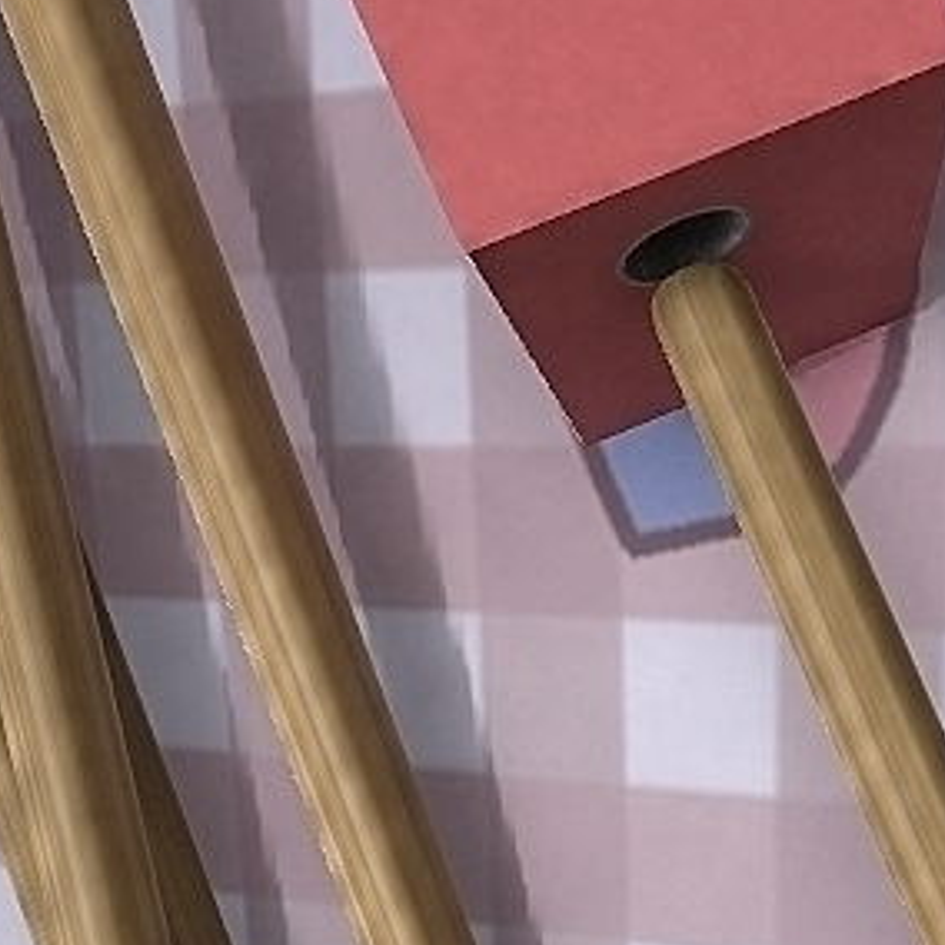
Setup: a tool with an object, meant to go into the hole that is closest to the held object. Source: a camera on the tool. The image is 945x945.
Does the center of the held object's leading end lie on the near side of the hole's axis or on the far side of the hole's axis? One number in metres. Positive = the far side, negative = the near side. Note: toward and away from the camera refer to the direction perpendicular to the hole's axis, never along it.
0.0033
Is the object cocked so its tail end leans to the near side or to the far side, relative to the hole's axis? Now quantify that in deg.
Far side, 1°
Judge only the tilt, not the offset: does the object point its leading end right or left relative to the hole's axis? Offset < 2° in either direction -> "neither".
neither
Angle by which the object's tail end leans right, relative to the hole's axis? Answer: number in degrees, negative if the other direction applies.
0
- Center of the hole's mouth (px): (685, 247)
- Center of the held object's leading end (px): (690, 279)
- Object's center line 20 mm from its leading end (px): (850, 648)
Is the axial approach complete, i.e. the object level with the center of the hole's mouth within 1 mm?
Yes
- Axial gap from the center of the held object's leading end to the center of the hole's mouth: 0.0003 m
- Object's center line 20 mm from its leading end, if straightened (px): (847, 649)
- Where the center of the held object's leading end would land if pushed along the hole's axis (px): (687, 274)
